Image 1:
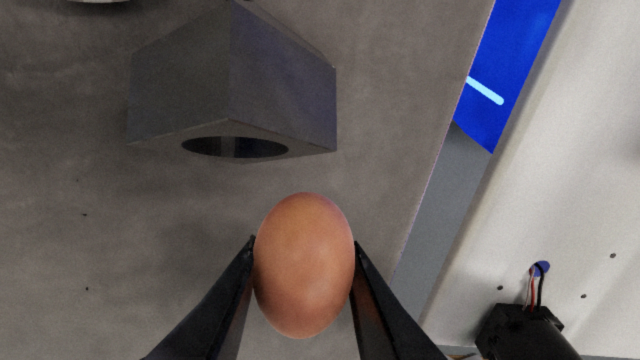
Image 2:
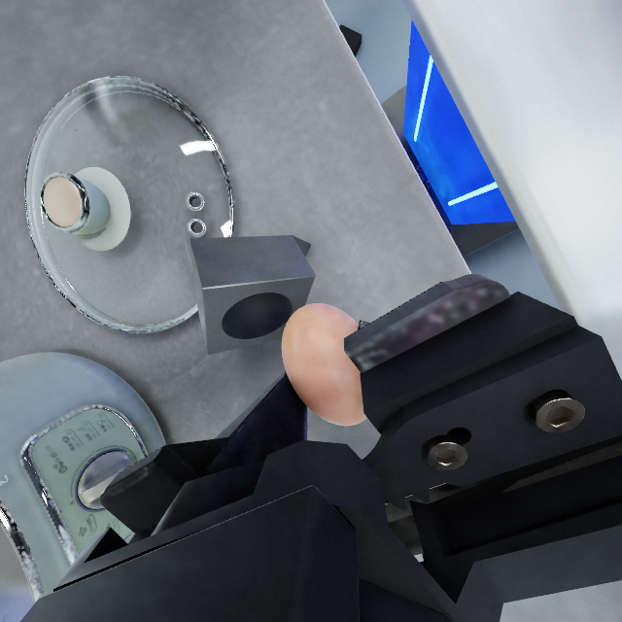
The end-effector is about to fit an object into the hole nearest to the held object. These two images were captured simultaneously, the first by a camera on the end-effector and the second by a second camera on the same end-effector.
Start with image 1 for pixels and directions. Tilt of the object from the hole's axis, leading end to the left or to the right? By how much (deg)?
right, 3°

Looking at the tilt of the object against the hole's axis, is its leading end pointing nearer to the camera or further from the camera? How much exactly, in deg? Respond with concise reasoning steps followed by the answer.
If it were straight, the object would be seen about 85° from end-on
It's seen about 96° from end-on
Its back end leans 96 - 85 = 11° further from the camera, so its leading end points nearer to the camera
Answer: nearer, 11°

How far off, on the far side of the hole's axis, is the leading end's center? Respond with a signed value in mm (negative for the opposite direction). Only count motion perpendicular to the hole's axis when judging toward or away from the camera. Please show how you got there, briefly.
Image 1: leading end at (309, 191), hole at (236, 148)
Image 2: leading end at (303, 308), hole at (258, 317)
Let g be the gap along the axis, d the offset away from image 1's camera, and s the offset to the right in image 1
s ≈ 29.9 mm
In image 1 it looks 16.2 mm out along the axis: 0.98 g + 0.2 d - 0.02 s = 16.2
In image 2 it looks 22.9 mm across the axis (right is positive): 0.49 d + 0.87 s = 22.9
Solving: g = 18.4 mm, d = -6.4 mm
Answer: -6.4

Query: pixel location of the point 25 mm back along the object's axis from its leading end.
(304, 251)

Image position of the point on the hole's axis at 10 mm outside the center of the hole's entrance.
(236, 172)

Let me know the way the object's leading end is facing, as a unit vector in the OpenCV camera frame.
[0.08, -1.00, -0.06]

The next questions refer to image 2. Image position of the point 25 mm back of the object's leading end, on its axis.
(324, 351)

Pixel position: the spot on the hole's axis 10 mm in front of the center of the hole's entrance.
(263, 330)

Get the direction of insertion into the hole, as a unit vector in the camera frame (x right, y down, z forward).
[-0.40, -0.76, 0.52]

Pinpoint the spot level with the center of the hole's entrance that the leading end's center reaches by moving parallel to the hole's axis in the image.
(290, 283)

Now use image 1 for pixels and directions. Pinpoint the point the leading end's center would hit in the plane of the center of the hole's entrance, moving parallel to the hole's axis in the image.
(309, 147)

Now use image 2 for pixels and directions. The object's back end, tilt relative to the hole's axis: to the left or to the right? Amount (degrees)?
right, 1°

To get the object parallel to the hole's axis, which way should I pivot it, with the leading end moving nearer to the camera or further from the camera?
further

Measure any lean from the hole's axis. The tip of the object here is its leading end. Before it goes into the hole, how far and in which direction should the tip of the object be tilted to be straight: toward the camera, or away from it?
11° away from the camera
